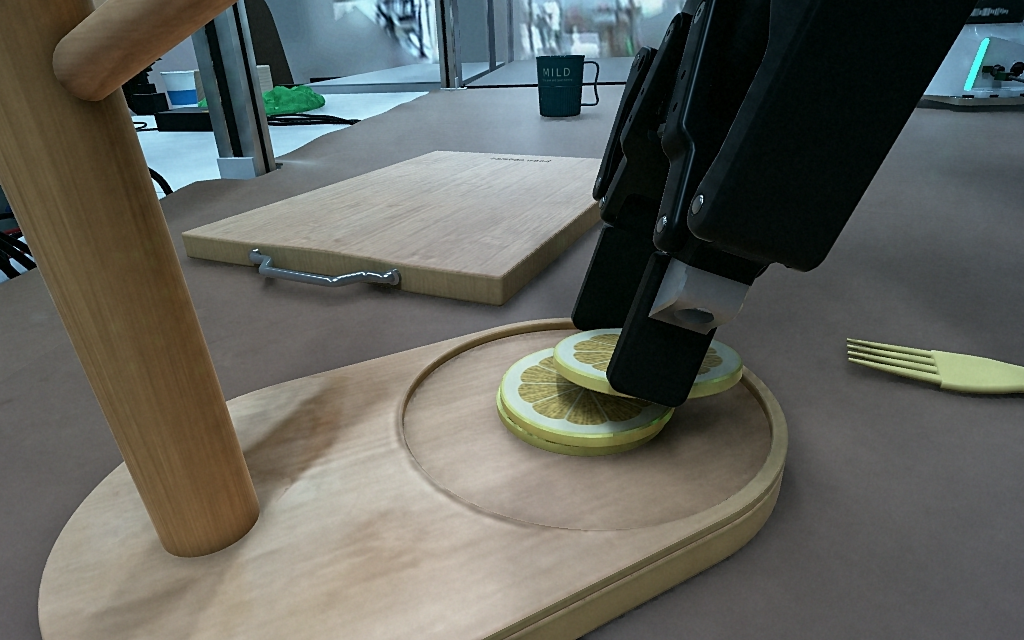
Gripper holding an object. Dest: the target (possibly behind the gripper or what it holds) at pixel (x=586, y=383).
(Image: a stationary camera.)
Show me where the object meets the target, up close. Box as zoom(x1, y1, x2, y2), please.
zoom(390, 90, 940, 640)
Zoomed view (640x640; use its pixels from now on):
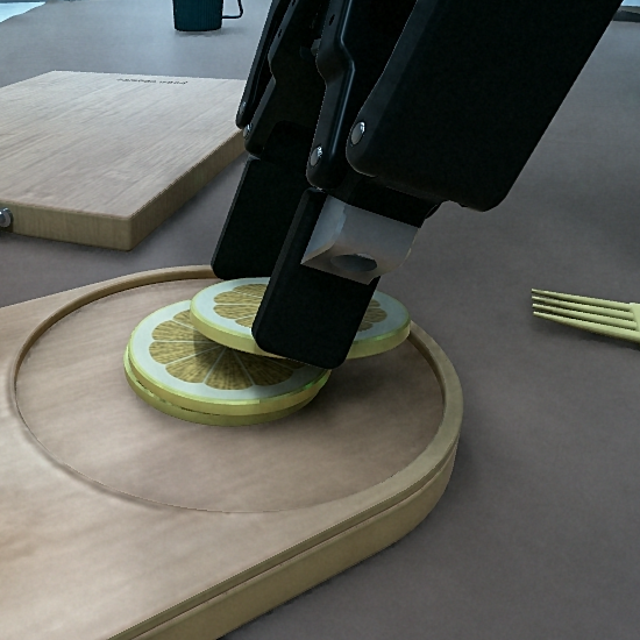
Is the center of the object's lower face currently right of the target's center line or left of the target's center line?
right
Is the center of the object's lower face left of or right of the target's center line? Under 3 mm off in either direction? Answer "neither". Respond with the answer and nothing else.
right
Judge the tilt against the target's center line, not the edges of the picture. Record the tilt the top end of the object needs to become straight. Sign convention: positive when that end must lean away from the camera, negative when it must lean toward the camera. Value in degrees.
-10°
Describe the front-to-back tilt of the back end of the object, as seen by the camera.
Leaning away from the camera
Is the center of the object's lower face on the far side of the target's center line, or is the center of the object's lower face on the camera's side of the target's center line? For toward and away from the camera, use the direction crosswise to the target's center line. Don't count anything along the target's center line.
camera's side
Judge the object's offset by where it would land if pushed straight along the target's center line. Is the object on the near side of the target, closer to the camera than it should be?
Yes
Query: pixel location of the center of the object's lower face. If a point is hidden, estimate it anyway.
[296, 319]
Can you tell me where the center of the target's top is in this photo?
[228, 342]
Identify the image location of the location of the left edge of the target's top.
[129, 335]
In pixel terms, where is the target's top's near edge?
[221, 402]
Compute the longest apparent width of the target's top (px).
206 px
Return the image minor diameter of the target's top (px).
106 px
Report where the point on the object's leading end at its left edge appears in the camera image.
[190, 314]
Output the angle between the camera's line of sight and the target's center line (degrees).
59 degrees
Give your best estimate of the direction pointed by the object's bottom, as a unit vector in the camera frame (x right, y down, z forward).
[0.01, 0.97, 0.26]
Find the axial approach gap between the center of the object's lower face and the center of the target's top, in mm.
10 mm
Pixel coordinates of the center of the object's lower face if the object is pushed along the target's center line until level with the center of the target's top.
[294, 351]
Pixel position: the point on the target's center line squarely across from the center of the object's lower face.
[229, 311]
